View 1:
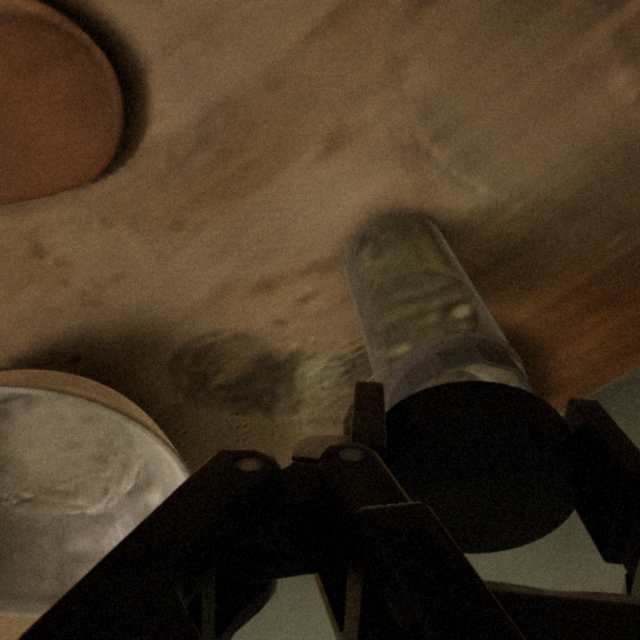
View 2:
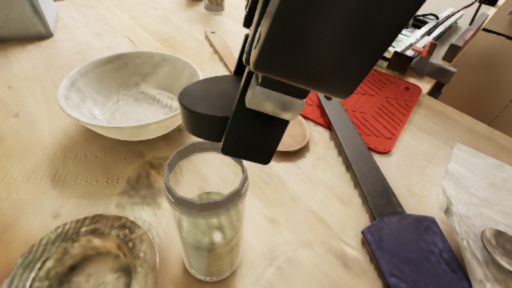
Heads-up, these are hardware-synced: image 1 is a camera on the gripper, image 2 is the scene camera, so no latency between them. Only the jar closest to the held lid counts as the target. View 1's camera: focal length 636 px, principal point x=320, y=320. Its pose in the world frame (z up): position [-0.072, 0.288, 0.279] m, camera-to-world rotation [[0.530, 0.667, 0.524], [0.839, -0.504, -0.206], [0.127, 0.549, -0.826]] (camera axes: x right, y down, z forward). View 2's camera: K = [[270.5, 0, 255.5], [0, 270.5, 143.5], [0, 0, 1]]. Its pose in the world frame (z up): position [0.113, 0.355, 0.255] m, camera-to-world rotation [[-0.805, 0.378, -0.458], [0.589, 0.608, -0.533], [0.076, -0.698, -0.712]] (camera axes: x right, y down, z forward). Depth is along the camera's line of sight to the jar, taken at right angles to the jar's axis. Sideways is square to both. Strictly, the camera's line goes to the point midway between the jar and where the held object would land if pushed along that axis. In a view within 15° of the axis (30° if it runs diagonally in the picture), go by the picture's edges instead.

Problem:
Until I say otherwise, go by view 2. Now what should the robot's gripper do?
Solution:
Tilt the held lid's back end 3.0 degrees to the right and 12.6 degrees nearer to the camera, pivoting on its leading end. Move the held lid 14.9 mm to the left and 9.6 mm nearer to the camera. Then slide it straight on.
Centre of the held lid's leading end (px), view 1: x=467, y=453
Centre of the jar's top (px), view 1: x=465, y=418
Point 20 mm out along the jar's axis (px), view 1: x=487, y=467
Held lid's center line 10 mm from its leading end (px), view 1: x=471, y=485
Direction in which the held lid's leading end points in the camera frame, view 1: [0.09, -0.60, 0.79]
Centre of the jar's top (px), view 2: x=206, y=167
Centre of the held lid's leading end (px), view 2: x=234, y=115
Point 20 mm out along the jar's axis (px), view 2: x=204, y=141
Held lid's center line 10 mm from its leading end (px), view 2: x=233, y=97
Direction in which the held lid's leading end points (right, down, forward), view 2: [0.00, 0.84, 0.55]
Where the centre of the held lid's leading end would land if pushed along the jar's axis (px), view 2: x=233, y=153
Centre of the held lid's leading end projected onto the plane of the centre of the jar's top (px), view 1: x=437, y=384
